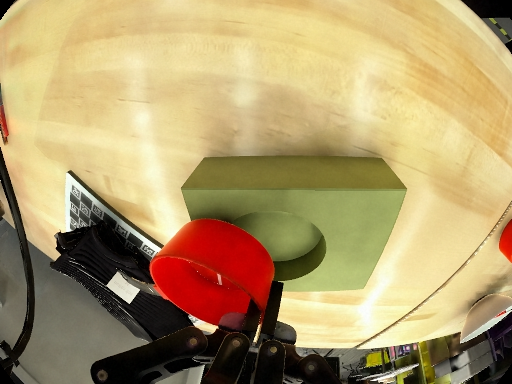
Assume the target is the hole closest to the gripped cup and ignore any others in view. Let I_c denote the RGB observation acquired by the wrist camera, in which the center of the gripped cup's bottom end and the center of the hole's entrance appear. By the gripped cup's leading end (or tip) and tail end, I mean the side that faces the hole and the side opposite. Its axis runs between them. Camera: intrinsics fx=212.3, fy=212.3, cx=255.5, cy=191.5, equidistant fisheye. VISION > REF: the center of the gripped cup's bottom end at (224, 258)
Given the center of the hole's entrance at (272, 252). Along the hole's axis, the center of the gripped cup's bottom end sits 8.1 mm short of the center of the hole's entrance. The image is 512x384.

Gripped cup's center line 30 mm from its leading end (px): (205, 293)
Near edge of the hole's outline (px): (285, 211)
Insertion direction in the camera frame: [0.12, -0.55, 0.83]
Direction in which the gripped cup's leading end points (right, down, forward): [0.27, -0.49, 0.83]
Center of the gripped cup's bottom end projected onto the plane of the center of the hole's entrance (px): (226, 249)
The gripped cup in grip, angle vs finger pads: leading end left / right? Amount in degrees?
Right, 3°
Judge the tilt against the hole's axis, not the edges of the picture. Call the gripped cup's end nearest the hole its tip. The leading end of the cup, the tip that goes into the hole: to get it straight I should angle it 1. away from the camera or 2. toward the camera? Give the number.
2
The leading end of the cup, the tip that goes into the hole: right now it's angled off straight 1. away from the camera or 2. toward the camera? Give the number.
1
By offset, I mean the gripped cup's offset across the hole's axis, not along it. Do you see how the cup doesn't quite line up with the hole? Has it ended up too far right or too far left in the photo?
It's ended up too far left.
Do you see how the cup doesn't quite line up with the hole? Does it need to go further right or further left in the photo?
It needs to go further right.
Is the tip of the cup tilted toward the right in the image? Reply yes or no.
yes
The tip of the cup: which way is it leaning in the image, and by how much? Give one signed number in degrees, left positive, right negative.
-9°
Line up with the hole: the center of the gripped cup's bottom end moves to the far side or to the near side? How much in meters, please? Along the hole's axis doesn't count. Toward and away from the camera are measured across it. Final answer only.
Near side, 0.0065 m
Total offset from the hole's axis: 0.0321 m
